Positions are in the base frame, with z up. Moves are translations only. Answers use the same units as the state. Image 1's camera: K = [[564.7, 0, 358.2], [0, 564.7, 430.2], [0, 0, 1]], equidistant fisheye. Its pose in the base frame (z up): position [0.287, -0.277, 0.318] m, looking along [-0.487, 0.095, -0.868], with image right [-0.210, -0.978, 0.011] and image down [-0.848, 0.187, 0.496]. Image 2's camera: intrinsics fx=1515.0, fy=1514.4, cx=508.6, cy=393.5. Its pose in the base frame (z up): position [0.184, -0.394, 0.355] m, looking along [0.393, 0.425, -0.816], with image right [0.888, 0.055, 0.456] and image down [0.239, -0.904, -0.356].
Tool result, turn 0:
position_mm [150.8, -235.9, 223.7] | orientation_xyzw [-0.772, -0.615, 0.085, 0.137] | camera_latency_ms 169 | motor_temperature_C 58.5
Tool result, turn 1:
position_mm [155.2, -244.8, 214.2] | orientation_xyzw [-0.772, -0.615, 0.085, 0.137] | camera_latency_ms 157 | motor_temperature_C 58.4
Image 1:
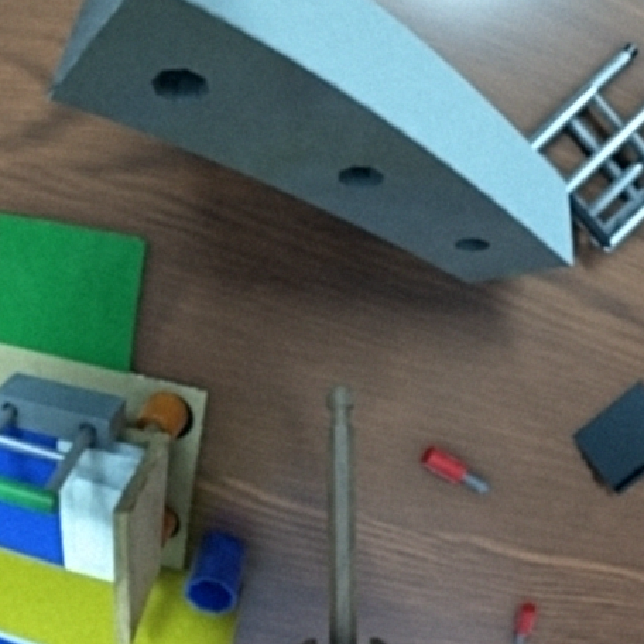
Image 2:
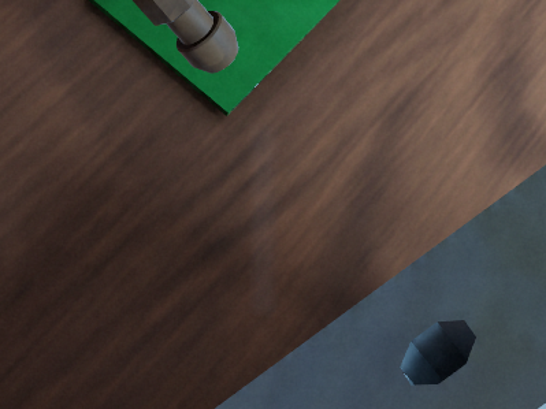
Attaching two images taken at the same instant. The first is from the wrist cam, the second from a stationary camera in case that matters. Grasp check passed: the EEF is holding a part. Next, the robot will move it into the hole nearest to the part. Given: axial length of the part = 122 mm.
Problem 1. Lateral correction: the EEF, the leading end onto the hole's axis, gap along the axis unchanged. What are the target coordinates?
[154.6, -247.7, 214.5]

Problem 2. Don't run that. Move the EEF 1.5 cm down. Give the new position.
[155.2, -244.8, 199.2]

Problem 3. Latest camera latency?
157 ms
